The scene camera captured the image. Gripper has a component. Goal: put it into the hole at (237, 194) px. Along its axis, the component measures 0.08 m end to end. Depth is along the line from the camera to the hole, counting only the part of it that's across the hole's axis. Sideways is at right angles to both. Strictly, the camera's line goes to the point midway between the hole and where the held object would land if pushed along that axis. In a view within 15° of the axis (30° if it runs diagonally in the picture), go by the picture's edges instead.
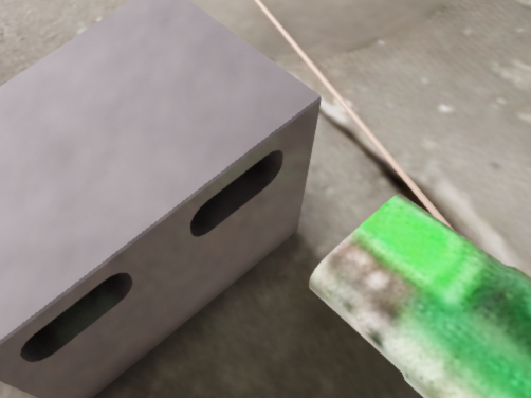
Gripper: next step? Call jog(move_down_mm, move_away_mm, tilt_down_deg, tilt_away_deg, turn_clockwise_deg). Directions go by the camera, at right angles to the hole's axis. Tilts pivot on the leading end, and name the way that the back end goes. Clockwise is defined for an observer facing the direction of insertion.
jog(8.5, 13.4, 3, 4, 0)
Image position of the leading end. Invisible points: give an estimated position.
(356, 241)
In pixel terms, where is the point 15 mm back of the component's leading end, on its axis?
(441, 308)
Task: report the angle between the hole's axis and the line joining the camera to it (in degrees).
69.1
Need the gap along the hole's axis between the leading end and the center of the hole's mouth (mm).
25.5
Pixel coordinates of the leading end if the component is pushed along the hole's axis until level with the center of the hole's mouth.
(248, 146)
